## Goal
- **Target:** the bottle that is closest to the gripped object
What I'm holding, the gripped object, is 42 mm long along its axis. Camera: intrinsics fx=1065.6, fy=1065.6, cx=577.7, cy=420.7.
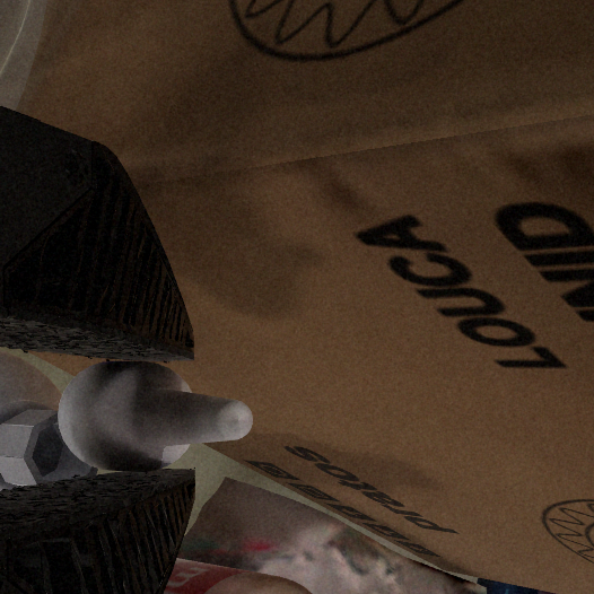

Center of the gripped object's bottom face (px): [111, 415]
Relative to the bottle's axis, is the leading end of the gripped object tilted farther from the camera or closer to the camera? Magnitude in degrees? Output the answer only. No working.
6° farther
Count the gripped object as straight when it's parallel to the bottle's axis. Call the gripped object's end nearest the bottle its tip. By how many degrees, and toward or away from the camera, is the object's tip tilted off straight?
6 degrees, away from the camera.
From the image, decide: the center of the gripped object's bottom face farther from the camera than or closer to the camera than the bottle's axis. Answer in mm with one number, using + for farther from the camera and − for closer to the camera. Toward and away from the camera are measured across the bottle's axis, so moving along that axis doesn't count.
4.7
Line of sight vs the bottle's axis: 29°
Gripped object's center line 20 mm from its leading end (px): [166, 417]
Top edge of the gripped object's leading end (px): [116, 361]
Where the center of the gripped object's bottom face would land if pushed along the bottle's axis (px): [93, 414]
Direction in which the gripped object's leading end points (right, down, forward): [-0.75, -0.02, 0.66]
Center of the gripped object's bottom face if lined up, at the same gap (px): [82, 454]
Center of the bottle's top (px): [65, 452]
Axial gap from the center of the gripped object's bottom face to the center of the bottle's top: 5.7 mm
